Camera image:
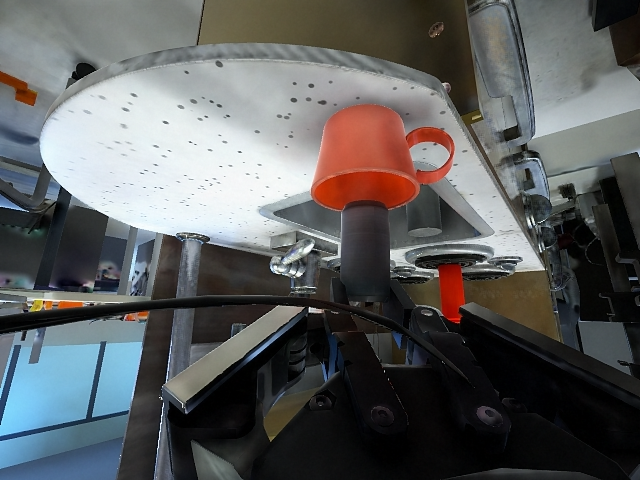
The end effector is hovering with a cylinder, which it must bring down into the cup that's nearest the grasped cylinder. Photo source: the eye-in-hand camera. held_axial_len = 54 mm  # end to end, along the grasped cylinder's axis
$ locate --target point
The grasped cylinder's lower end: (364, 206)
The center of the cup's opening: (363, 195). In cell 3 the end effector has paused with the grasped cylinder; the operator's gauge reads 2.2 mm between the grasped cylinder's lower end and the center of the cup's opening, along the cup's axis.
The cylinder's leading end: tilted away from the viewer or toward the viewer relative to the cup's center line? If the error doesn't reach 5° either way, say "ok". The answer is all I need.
ok
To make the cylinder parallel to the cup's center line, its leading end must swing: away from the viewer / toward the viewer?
away
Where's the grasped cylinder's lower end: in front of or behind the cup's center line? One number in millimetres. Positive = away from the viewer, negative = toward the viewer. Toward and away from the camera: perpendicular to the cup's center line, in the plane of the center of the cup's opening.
11.4
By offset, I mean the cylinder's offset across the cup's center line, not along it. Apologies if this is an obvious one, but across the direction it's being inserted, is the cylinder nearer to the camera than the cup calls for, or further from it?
further
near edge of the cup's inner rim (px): (363, 171)
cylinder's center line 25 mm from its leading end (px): (365, 249)
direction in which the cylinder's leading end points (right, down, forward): [0.03, -0.98, 0.20]
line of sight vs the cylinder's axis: 72°
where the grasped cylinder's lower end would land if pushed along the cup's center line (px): (364, 203)
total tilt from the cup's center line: 3°
